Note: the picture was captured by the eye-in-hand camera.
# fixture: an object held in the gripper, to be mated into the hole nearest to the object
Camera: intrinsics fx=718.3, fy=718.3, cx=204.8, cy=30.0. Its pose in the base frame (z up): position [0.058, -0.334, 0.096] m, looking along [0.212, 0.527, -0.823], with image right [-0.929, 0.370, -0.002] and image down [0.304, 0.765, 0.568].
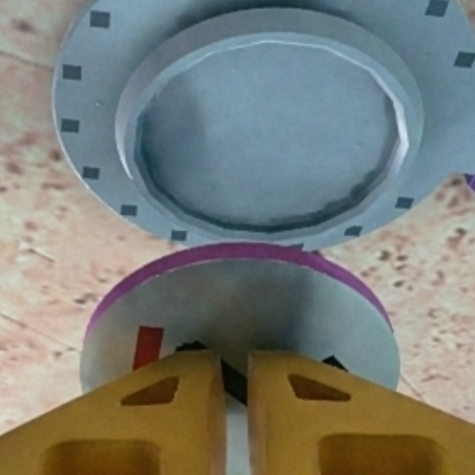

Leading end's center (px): (238, 357)
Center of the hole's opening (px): (269, 151)
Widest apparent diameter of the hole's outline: 267 px
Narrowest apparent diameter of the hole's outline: 192 px
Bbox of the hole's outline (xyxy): [138, 45, 404, 237]
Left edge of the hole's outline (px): (137, 159)
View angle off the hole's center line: 44°
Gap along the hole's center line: 30.8 mm
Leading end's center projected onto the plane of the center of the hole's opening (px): (231, 180)

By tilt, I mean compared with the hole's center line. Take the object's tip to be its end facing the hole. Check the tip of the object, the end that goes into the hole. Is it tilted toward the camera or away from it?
Away from it

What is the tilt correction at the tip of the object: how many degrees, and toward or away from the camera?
8° toward the camera

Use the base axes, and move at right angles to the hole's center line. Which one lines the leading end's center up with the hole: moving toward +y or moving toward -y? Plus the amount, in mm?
-y, 3.9 mm

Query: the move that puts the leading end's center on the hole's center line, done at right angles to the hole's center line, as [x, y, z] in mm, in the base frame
[-8.0, -3.9, 0.0]

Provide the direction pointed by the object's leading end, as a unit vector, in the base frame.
[0.05, 0.13, -0.99]

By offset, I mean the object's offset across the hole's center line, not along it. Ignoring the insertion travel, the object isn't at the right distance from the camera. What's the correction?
Bring it closer to the camera.

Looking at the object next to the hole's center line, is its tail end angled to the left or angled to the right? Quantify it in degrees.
Right, 1°
